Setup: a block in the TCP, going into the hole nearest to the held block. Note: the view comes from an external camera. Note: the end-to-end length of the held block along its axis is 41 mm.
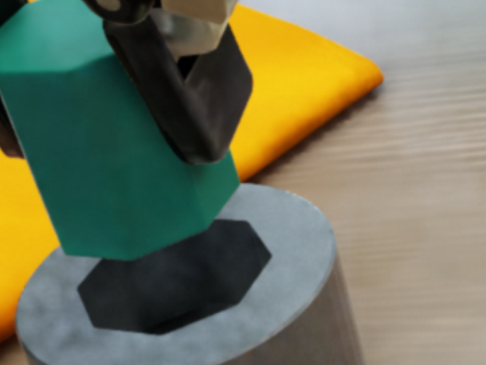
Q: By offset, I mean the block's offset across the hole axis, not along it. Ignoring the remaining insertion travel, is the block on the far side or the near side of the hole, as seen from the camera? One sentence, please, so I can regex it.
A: It is on the far side.
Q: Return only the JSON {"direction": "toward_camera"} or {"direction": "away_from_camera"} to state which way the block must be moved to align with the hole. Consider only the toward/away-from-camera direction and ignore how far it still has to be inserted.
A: {"direction": "toward_camera"}
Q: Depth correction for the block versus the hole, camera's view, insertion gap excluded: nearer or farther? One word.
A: nearer
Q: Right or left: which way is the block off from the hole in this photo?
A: It's off to the left.
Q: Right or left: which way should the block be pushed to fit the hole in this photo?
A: It should be pushed to the right.
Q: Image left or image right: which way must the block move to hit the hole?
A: Image right
